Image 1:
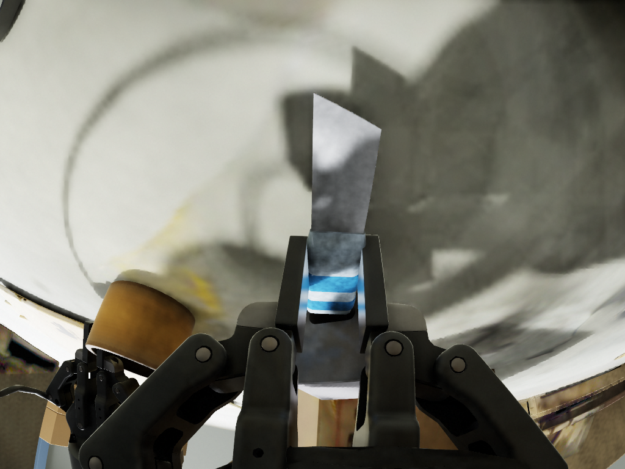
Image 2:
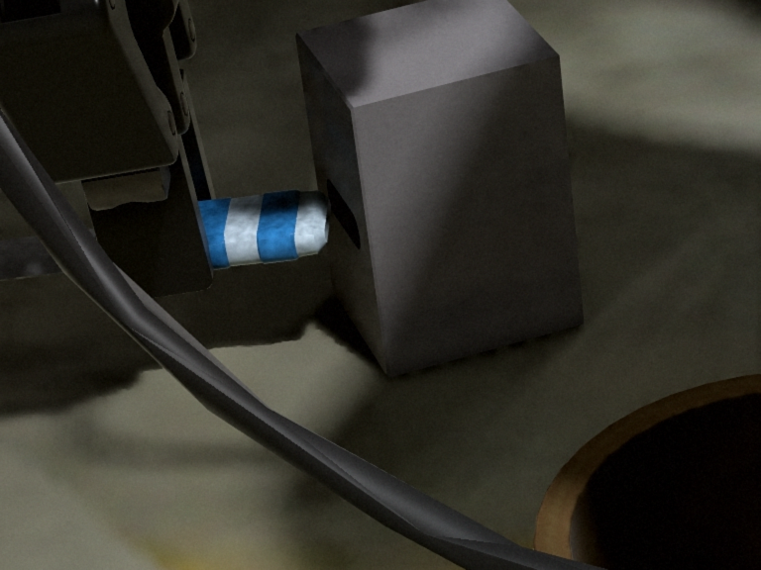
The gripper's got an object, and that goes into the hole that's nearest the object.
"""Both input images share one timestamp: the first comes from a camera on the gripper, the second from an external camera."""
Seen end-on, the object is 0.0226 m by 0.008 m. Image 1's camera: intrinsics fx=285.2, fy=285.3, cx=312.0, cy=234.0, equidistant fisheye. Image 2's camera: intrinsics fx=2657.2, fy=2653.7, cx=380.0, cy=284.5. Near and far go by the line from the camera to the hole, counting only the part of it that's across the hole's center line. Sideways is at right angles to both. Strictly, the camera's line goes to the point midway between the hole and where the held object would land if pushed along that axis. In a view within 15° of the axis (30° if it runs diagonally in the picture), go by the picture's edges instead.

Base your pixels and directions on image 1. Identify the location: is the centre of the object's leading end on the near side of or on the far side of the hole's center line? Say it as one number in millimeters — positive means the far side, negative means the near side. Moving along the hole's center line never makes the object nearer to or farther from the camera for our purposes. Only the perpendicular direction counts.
0

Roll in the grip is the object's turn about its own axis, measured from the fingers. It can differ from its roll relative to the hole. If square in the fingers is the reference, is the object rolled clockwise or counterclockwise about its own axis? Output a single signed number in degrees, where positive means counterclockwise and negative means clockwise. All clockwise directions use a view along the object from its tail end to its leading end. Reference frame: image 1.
1

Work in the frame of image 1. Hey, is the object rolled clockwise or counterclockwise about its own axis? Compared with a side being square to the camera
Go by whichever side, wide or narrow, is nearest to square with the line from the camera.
counterclockwise

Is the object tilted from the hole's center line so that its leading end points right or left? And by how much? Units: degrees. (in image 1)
19° left

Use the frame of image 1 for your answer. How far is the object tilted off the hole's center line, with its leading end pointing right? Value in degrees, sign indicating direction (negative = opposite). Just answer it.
-19

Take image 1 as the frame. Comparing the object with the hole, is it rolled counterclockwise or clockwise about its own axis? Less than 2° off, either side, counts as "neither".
neither
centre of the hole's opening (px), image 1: [331, 313]
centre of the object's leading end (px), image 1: [328, 310]
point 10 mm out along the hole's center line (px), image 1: [325, 304]
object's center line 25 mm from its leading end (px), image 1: [332, 280]
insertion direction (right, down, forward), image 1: [0.35, 0.64, 0.69]
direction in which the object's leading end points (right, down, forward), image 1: [-0.01, 0.71, 0.71]
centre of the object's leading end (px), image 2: [327, 220]
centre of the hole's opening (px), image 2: [343, 213]
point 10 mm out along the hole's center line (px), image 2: [299, 225]
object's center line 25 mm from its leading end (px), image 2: [215, 233]
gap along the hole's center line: 4 mm
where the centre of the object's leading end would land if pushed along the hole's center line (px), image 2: [344, 215]
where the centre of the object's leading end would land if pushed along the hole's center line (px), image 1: [331, 313]

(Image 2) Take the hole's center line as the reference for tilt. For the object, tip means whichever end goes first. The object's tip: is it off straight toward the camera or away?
Toward, by 20°.

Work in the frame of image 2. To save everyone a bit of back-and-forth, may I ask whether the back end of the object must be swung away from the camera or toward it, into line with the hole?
Toward
